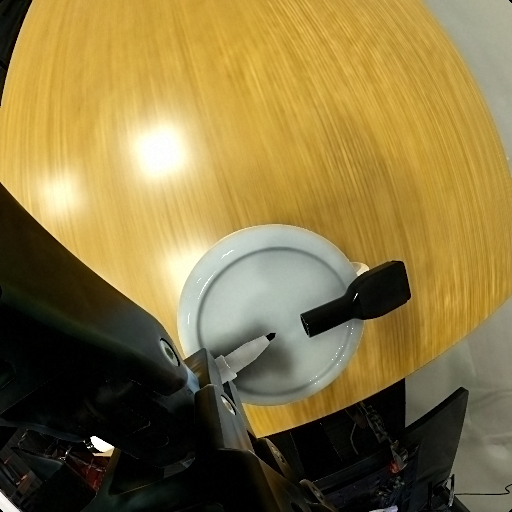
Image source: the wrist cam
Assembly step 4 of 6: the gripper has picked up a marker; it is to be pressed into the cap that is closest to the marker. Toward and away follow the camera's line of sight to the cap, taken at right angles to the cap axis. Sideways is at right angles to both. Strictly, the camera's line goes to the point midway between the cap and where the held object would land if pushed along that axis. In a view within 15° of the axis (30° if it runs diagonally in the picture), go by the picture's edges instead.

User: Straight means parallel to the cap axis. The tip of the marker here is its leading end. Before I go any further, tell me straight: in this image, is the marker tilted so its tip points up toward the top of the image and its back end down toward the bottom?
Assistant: Yes

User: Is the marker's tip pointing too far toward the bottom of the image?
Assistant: No

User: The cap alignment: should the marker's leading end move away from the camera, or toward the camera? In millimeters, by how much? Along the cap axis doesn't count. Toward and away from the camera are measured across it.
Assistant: Unclear from this view: probably between 7.0 mm toward and 4.0 mm away. I'd look again from closer, or from another side.

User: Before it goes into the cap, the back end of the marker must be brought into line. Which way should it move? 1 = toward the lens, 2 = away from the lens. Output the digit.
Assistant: 2

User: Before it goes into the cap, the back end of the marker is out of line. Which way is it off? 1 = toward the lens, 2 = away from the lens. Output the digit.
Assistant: 1

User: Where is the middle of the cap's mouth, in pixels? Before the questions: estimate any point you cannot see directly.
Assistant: [304, 326]

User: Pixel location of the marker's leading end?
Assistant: [275, 332]

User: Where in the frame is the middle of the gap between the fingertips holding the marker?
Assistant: [199, 379]

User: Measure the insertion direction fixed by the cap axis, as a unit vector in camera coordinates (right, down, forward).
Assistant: [0.94, -0.35, 0.06]

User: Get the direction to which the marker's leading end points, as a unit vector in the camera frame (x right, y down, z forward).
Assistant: [0.81, -0.54, 0.23]

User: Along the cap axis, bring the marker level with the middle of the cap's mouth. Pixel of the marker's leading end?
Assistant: [302, 322]

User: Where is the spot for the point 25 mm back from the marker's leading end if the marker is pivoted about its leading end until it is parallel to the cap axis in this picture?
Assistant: [213, 355]
